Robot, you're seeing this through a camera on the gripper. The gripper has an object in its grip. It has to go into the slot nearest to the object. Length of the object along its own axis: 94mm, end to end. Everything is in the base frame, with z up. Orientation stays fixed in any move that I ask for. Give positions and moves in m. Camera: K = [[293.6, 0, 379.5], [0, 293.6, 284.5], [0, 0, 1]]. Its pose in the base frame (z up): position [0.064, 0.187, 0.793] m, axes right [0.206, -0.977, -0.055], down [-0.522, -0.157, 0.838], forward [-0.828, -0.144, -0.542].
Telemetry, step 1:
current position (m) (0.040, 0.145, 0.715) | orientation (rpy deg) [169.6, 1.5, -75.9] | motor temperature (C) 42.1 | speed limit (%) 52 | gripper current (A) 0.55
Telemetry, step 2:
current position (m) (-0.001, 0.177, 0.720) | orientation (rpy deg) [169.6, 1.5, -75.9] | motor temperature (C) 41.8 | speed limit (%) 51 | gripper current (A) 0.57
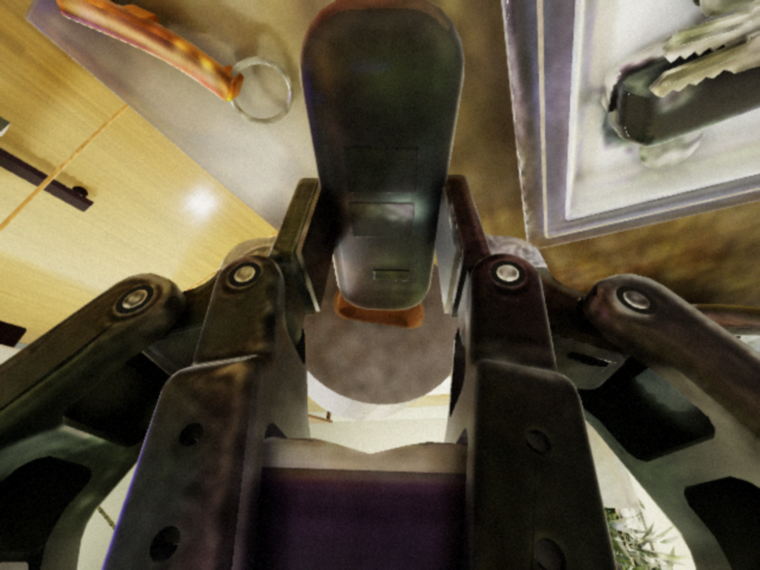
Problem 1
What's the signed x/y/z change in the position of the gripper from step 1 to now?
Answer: (-0.041, 0.032, 0.005)

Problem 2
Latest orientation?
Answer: [169.6, 1.5, -75.9]

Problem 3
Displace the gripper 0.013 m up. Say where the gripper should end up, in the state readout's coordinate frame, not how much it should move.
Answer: (-0.001, 0.177, 0.733)
